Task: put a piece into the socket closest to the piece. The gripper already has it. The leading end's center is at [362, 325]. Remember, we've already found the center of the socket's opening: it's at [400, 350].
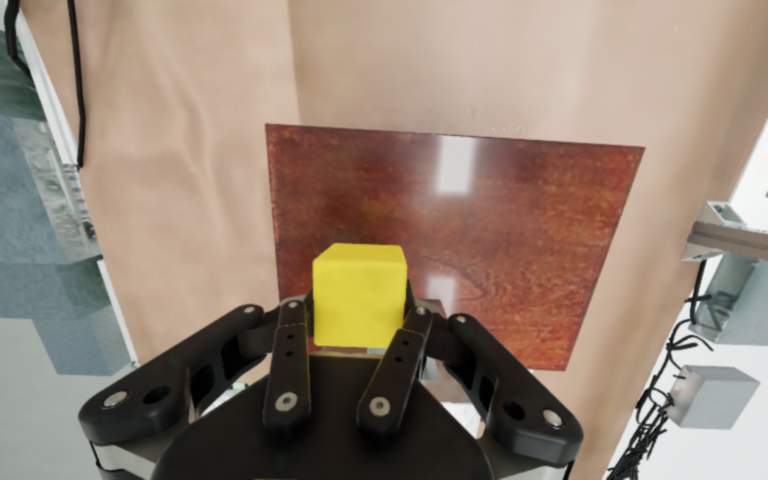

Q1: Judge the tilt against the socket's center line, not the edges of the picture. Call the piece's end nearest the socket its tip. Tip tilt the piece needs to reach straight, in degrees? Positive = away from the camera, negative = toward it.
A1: +8°
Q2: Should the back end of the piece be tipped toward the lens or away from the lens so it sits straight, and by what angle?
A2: Toward the lens, 8°
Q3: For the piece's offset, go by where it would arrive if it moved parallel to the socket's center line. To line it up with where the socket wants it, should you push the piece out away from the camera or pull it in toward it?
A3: Push out
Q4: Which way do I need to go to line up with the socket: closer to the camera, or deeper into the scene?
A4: Deeper into the scene.
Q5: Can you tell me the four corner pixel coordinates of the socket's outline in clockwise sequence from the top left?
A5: [369, 327], [427, 330], [440, 380], [364, 377]
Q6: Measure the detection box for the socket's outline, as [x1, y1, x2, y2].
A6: [364, 327, 440, 380]
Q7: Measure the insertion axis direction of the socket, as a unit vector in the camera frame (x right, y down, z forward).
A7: [-0.04, 0.96, 0.29]
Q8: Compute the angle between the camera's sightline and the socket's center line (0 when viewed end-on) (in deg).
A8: 48°
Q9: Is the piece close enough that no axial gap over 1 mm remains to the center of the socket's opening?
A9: No
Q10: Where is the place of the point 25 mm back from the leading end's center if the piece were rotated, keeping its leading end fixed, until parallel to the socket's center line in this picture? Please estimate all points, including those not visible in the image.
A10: [362, 292]
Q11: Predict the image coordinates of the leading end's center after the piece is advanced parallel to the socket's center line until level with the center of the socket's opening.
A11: [361, 368]
